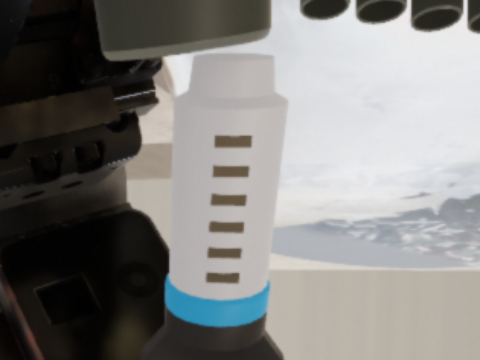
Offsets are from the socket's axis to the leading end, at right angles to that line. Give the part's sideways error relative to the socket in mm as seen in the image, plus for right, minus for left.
+5.9 mm

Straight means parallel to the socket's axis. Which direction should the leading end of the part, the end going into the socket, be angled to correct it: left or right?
left
